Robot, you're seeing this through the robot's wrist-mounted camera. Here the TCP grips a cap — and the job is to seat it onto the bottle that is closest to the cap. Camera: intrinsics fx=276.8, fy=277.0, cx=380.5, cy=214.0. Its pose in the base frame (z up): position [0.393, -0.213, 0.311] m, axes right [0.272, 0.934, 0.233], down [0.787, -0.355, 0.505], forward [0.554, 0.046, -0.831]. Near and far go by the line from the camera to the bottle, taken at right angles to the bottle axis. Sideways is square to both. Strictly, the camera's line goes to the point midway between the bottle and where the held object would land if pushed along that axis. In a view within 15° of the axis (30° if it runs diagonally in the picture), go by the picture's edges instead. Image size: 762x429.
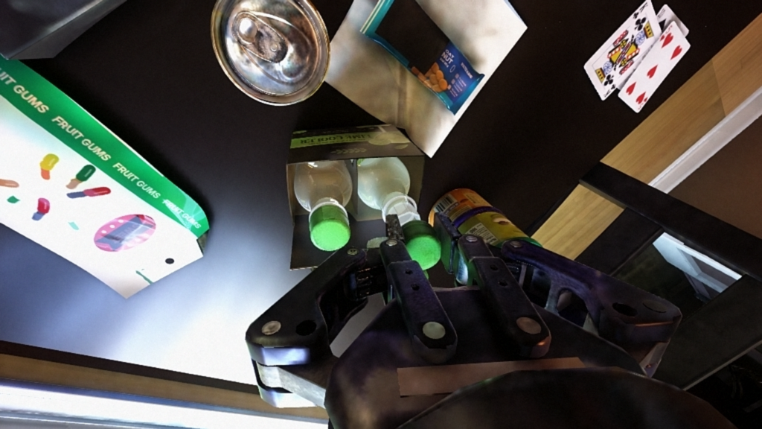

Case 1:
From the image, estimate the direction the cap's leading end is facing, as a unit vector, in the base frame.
[0.18, 0.13, -0.97]
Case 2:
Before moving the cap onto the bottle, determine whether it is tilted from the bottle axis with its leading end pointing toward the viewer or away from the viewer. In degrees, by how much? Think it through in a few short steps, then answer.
If it were straight, the cap would be seen about 41° from end-on
It's seen about 30° from end-on
Its tail end leans 41 - 30 = 11° toward the viewer, so its leading end points away from the viewer
Answer: away, 11°
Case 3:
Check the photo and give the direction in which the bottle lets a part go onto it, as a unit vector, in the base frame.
[0.00, 0.00, -1.00]
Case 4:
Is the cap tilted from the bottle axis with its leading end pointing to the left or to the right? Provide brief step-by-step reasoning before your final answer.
Leading end at (415, 238)
10 mm back along its center line: (418, 246)
If it were straight, that would be at (421, 248)
The difference has a component of 1.5 px to the left
At about 1.68 px/mm, that's 1.5 / 1.68 = 0.9 mm
Its tail end leans asin(0.9 / 10) = 5° that way, so its leading end points to the right
Answer: right
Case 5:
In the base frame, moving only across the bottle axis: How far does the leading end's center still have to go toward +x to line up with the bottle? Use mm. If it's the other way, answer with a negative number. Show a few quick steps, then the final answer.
Move to the right ≈ -0.3 mm, along [-0.20, 0.98, 0.00]
Move away from the viewer ≈ -0.1 mm, along [0.98, 0.20, 0.00]
x: -0.3 × -0.2 + -0.1 × 0.98 = 0.0 mm
Answer: 0.0
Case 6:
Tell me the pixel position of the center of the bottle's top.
(407, 224)
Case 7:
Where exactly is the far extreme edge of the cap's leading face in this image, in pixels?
(424, 253)
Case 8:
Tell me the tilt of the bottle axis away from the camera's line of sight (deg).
38°
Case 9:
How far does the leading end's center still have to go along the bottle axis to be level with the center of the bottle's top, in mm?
16.1 mm
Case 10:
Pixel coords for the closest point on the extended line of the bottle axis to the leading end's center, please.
(415, 238)
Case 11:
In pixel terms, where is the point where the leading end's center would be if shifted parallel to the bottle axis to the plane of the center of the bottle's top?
(407, 224)
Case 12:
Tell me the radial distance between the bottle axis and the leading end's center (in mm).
0.3 mm
